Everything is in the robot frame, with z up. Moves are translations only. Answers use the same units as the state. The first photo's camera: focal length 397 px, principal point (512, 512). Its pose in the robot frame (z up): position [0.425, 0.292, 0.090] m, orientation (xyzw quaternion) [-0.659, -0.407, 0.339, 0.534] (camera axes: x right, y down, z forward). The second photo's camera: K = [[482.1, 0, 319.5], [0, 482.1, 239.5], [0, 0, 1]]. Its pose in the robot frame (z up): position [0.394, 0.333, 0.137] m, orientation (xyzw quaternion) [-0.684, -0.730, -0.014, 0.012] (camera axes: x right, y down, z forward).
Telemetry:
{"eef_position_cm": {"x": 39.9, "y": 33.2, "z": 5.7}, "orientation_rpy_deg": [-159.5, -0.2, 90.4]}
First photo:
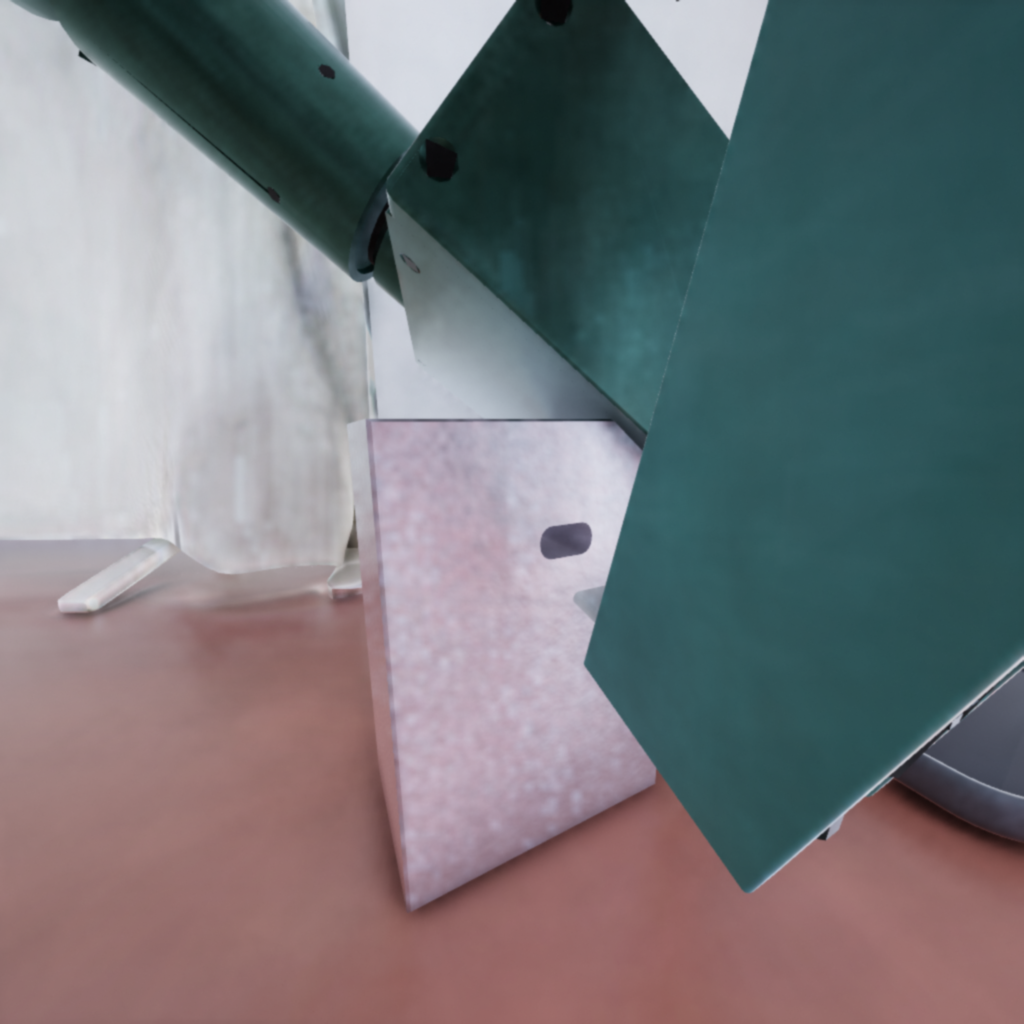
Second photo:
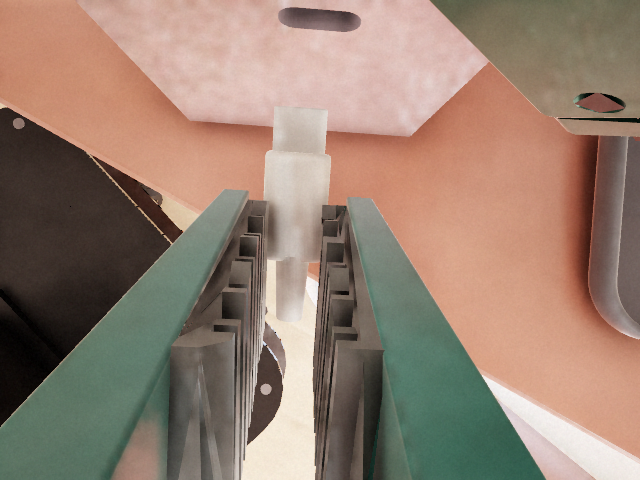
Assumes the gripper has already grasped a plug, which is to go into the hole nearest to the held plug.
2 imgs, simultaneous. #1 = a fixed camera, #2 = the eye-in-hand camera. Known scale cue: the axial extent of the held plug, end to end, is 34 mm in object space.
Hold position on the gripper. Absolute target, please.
{"x": 39.9, "y": 33.2, "z": 5.7}
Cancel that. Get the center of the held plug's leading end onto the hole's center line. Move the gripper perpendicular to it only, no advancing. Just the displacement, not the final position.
{"x": 0.0, "y": 0.2, "z": 0.6}
